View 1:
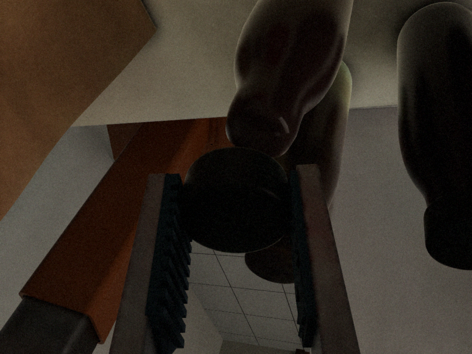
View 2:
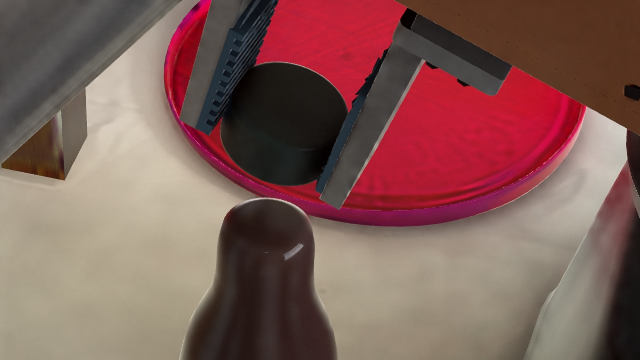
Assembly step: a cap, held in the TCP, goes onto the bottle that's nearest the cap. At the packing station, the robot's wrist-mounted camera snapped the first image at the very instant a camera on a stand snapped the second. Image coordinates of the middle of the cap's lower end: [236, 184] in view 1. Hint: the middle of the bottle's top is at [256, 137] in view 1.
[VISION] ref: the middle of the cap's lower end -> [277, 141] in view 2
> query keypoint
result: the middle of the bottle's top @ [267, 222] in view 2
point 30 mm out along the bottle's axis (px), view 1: [233, 197]
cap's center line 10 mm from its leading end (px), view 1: [235, 209]
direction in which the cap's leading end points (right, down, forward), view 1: [0.03, -0.70, 0.71]
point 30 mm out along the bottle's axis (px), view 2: [272, 138]
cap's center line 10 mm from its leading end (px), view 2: [286, 116]
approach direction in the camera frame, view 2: [-0.06, 0.75, 0.66]
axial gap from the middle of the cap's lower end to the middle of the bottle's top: 27 mm
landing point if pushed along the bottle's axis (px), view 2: [272, 216]
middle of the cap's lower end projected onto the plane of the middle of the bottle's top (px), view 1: [257, 131]
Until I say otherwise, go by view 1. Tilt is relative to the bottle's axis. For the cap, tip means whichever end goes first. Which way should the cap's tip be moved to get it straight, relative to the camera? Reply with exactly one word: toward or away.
toward
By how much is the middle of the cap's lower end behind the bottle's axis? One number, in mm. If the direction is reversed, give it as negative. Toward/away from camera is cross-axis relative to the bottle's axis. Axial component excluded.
-3
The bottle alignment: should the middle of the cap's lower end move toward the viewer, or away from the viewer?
away
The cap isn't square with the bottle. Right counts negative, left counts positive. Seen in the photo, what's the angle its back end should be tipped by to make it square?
13°
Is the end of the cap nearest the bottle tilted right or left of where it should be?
left
